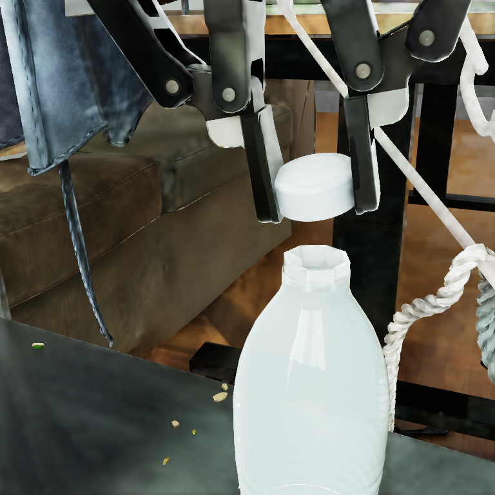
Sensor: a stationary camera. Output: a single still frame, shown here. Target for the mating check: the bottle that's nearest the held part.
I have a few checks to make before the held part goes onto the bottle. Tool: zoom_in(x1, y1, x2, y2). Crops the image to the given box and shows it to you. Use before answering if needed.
zoom_in(230, 120, 400, 290)
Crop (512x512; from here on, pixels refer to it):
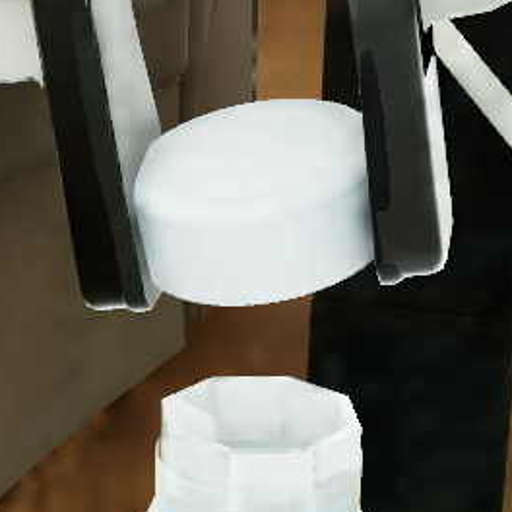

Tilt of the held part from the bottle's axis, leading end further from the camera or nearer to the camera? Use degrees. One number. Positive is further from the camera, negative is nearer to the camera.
+10

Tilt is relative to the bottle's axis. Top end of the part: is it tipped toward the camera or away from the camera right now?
toward

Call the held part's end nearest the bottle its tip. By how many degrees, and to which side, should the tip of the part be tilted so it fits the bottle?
11° to the left

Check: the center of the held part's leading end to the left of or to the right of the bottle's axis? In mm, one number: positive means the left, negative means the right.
-0.4

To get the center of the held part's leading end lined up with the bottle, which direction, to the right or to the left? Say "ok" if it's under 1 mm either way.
ok

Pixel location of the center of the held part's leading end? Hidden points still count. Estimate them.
(267, 241)

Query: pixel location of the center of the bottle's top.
(259, 412)

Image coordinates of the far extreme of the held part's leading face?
(265, 186)

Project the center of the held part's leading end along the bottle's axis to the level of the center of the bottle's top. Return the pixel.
(262, 407)
